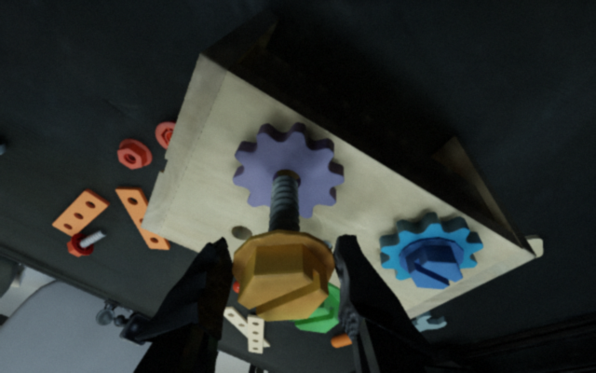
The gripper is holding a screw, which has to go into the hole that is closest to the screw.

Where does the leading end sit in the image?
(285, 183)
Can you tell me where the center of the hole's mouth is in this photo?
(286, 180)
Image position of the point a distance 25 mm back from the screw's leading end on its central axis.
(285, 220)
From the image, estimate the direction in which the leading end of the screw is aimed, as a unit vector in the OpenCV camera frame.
[-0.03, -0.60, 0.80]
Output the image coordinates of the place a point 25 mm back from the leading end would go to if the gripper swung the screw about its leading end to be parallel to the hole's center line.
(277, 222)
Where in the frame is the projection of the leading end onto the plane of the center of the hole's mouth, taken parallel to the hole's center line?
(287, 178)
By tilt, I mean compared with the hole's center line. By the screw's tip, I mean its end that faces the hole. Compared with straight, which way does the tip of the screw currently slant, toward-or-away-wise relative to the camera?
Away from the camera
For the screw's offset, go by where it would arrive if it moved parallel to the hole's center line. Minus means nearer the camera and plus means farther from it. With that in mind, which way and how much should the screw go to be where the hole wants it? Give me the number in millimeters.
+1.6 mm
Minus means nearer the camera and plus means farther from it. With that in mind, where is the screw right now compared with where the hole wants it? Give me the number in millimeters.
-1.6 mm
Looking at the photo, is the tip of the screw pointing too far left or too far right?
It's pointing too far left.
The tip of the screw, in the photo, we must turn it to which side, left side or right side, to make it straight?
right
